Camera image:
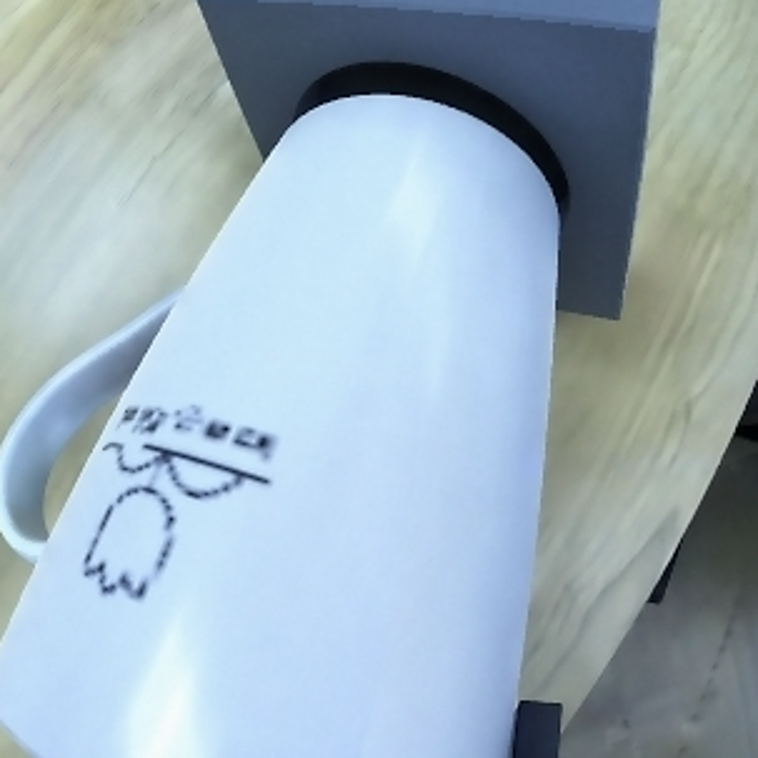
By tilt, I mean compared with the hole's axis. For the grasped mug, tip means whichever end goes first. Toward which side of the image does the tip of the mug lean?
Left
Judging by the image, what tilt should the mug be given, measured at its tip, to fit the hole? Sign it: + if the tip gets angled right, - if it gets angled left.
5°
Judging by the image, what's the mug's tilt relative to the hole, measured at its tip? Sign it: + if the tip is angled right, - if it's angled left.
-5°
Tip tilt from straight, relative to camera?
3° away from the camera.
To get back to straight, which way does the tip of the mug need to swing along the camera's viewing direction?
Toward the camera
